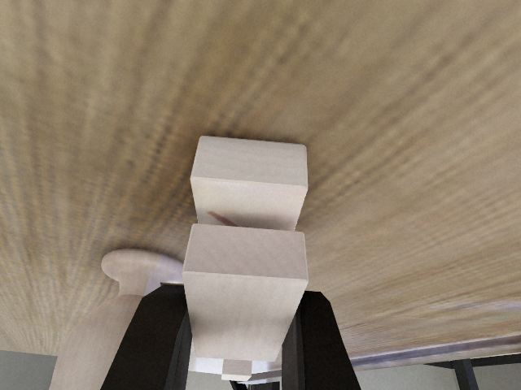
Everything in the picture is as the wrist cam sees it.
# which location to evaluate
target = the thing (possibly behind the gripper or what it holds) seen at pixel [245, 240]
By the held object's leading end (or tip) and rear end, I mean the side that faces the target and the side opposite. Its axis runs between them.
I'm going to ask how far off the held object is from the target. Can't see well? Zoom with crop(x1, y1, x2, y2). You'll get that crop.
crop(130, 120, 400, 390)
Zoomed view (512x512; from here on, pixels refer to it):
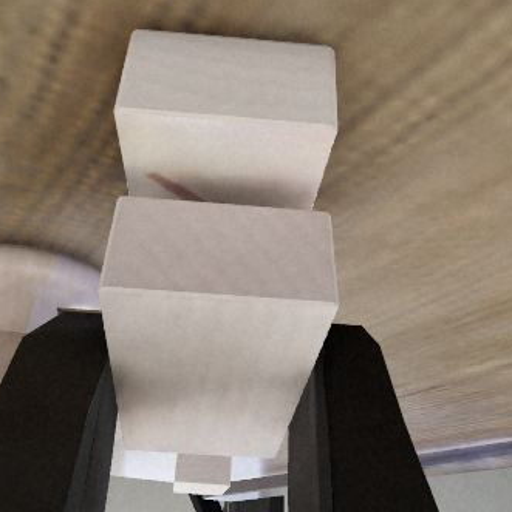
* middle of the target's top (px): (218, 228)
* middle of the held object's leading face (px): (213, 308)
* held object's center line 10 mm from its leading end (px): (209, 365)
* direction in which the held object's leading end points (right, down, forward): [0.02, -0.72, 0.69]
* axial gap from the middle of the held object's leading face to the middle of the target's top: 10 mm
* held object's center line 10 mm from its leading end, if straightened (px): (208, 369)
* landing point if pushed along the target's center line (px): (218, 252)
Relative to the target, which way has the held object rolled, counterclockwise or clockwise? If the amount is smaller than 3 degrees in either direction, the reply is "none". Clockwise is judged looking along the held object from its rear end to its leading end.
none
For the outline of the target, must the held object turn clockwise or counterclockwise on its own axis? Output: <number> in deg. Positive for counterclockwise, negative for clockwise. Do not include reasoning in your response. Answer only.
1
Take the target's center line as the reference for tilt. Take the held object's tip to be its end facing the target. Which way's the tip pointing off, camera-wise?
Away from the camera.
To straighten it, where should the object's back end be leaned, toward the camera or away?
It should be leaned away from the camera.
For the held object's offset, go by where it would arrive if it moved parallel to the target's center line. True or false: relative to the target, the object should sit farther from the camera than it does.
False
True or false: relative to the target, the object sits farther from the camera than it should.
True
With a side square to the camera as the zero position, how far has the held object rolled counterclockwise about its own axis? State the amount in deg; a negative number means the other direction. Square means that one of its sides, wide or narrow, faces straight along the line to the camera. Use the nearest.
-1
